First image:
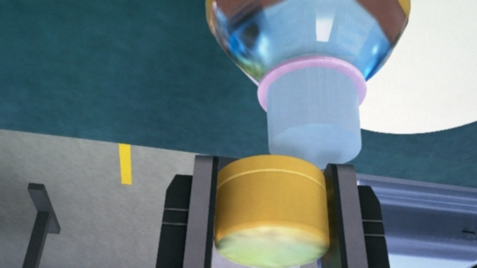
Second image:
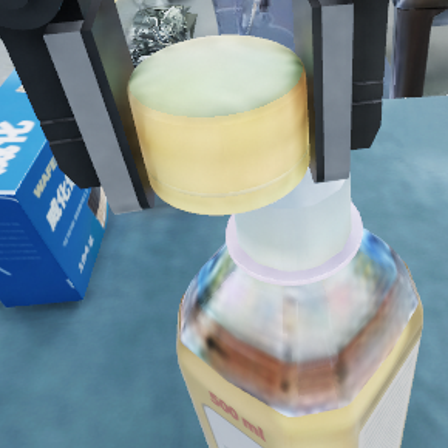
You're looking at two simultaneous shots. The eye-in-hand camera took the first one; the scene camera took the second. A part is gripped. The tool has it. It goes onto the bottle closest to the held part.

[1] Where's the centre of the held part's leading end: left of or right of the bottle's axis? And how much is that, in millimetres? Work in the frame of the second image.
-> Left, 12.3 mm
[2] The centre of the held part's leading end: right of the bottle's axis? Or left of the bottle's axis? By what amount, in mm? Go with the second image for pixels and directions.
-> Left, 12.3 mm
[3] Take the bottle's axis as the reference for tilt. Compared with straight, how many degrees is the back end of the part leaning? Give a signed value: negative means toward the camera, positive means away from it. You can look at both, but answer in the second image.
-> +2°
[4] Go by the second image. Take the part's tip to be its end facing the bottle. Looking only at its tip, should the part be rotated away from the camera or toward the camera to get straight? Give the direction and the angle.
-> Away from the camera, 2°
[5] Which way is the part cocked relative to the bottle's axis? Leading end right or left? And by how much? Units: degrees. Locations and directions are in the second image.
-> Left, 1°
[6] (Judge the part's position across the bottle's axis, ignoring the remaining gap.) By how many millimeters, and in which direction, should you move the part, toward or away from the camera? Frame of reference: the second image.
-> 6.6 mm away from the camera
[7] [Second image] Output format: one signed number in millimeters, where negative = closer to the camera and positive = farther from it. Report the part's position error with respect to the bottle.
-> -6.6
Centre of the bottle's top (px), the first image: (314, 148)
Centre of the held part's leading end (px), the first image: (269, 182)
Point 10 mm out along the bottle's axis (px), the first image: (316, 178)
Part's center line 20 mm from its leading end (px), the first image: (270, 246)
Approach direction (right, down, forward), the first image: [0.04, -0.84, 0.53]
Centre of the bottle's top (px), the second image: (289, 167)
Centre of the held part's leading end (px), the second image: (230, 162)
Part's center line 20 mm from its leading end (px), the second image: (216, 73)
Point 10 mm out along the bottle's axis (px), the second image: (286, 131)
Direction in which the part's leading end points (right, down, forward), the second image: [0.01, 0.78, 0.62]
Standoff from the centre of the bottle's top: 8.8 mm
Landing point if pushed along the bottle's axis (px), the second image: (236, 194)
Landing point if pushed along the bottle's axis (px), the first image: (270, 156)
